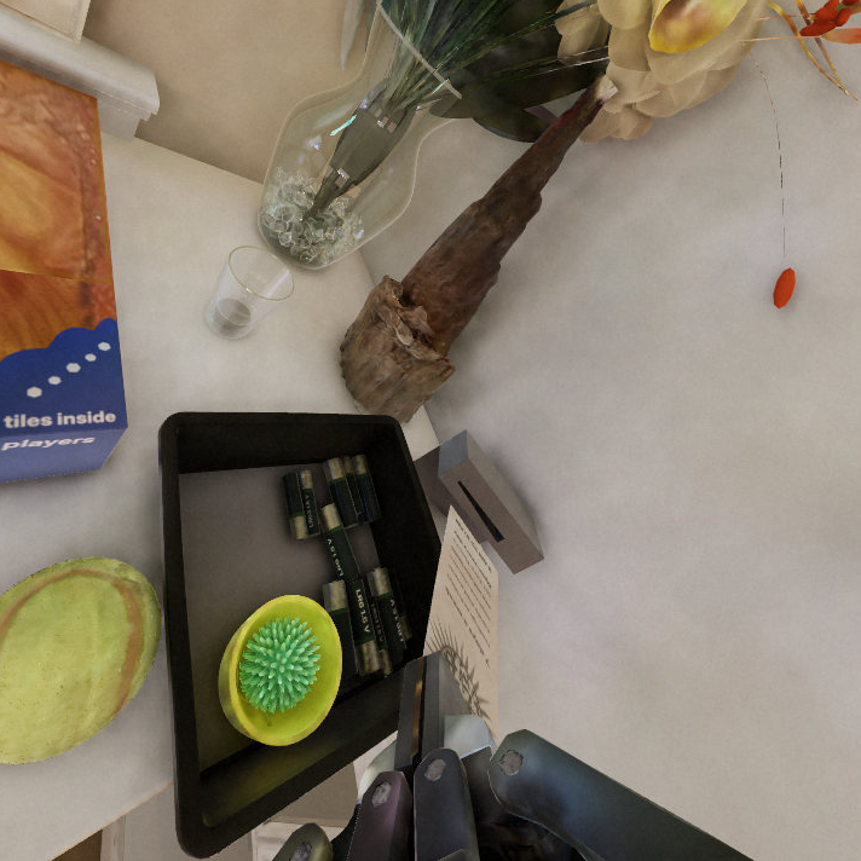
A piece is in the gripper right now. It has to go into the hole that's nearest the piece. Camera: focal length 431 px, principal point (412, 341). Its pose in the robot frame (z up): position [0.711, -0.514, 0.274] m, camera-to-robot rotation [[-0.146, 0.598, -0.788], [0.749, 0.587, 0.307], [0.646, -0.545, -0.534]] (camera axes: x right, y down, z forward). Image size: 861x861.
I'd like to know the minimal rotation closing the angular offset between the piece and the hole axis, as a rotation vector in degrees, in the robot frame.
[-3, 8, 13]
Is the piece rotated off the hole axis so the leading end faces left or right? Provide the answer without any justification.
Right
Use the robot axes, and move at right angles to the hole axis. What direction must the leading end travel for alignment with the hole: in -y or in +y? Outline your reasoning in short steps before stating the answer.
Move right ≈ 6.4 mm, along [-0.10, 0.66, 0.75]
Move away from the camera ≈ 2.3 mm, along [0.39, 0.72, -0.58]
y: 6.4 × 0.66 + 2.3 × 0.72 = 5.9 mm
So: +y
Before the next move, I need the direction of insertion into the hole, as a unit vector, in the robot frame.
[-0.92, 0.23, -0.33]
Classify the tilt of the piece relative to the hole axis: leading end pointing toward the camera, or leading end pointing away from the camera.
Away
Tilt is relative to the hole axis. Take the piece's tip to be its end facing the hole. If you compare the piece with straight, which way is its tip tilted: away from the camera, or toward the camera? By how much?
Away from the camera, 15 degrees
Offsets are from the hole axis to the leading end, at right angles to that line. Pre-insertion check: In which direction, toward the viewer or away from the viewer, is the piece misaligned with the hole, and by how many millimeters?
Toward the viewer, 2.3 mm
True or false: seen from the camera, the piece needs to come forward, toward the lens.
False
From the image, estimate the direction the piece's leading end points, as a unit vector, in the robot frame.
[-0.79, 0.44, -0.42]
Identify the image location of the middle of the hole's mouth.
(481, 510)
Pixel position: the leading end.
(474, 538)
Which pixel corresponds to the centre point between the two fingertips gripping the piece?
(437, 685)
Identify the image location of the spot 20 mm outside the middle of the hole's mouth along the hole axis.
(483, 528)
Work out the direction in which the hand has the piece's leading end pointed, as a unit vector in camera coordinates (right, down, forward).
[0.17, 0.01, 0.99]
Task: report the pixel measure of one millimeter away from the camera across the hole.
1.2
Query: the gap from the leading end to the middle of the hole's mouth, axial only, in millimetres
32.0
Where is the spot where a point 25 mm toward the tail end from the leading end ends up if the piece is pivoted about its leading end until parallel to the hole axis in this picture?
(475, 566)
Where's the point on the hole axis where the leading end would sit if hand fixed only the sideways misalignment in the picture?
(484, 540)
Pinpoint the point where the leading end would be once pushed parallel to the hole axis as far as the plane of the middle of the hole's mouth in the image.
(472, 508)
